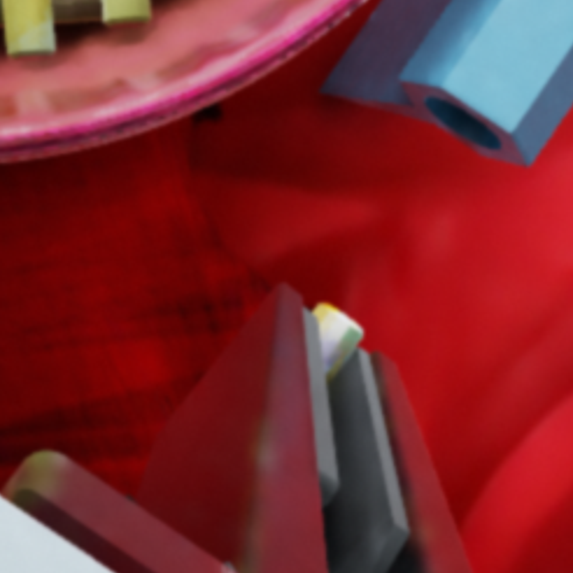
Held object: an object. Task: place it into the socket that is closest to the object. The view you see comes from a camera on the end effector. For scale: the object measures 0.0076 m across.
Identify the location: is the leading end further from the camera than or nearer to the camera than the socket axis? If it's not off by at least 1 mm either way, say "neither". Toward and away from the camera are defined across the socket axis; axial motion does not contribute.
Nearer
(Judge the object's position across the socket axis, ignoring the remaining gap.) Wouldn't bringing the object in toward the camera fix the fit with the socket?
No
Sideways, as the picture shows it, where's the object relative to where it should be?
Too far right
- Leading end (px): (343, 315)
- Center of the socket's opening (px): (462, 123)
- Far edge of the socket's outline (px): (456, 132)
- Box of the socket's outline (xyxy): [424, 96, 501, 149]
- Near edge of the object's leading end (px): (344, 314)
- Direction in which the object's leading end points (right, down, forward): [0.58, -0.81, 0.02]
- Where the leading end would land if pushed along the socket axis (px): (475, 125)
